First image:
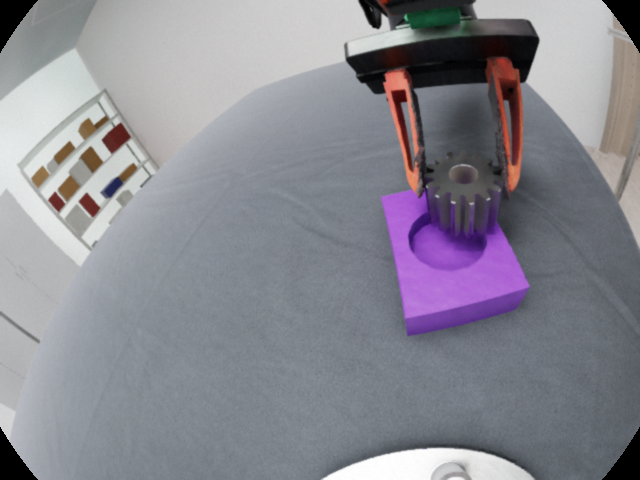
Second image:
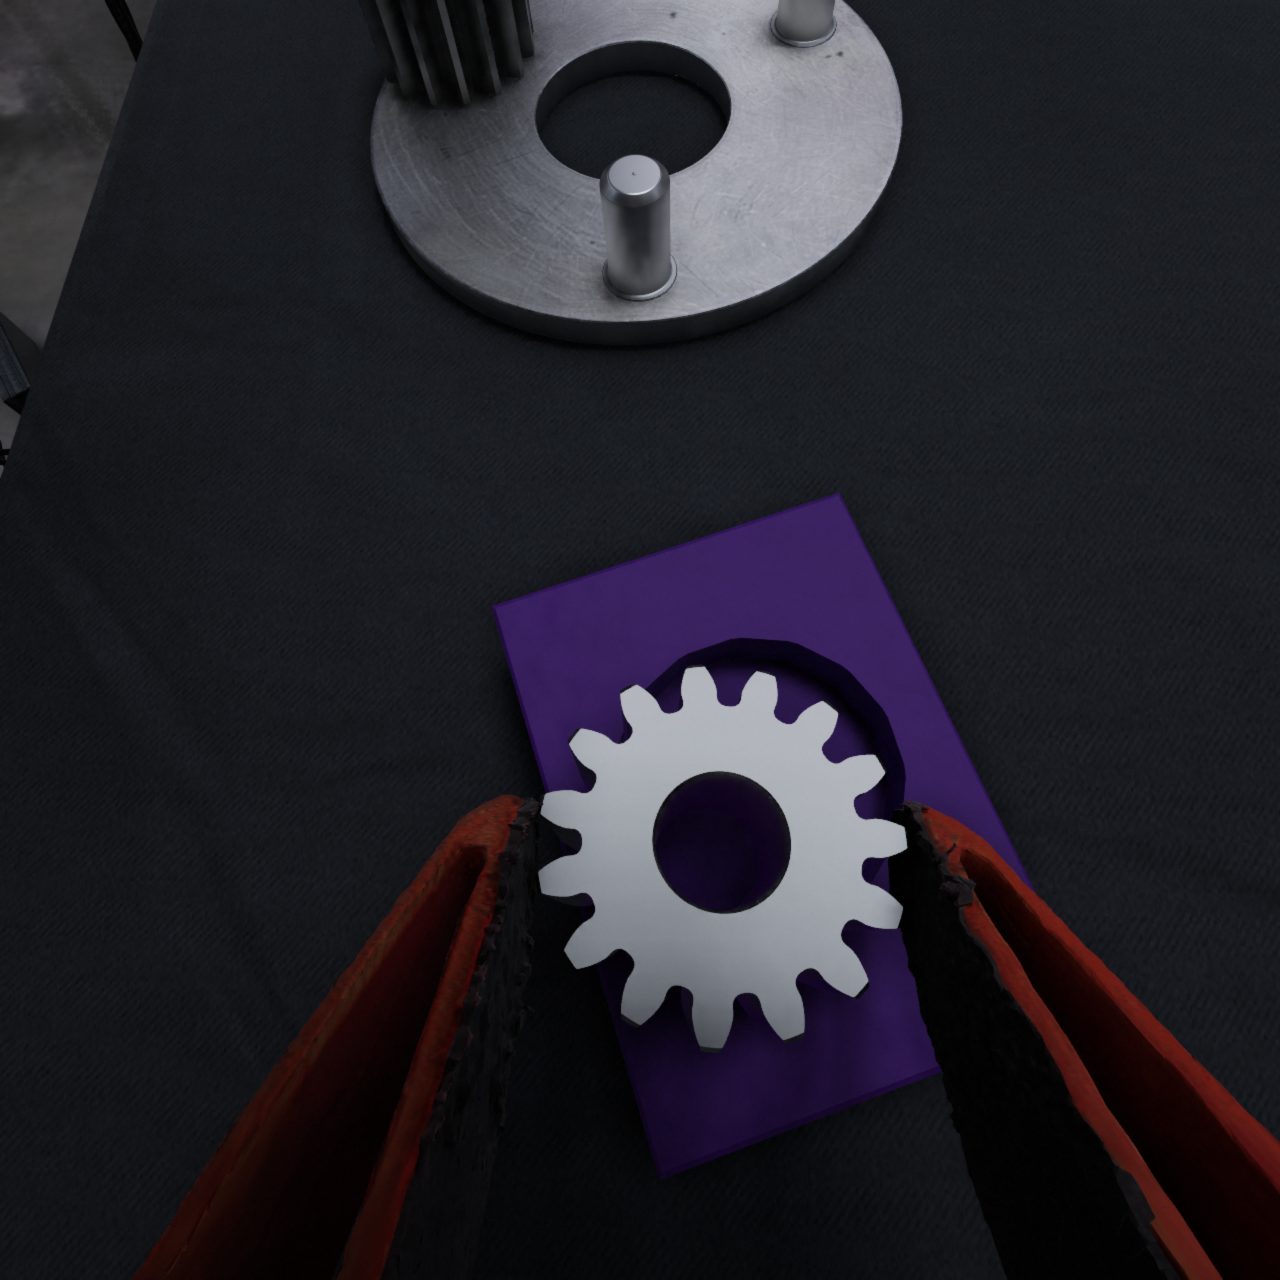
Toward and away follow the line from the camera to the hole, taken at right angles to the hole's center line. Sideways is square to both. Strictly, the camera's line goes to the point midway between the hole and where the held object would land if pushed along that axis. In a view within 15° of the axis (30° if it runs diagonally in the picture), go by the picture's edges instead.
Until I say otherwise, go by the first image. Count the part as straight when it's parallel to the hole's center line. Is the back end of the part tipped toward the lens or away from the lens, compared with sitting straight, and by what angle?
Toward the lens, 3°

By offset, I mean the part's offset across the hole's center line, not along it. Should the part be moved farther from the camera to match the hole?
No

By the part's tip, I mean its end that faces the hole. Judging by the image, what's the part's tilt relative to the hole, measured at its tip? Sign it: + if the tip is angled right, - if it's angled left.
2°

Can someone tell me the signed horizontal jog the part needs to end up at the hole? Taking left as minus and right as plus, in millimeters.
-8 mm
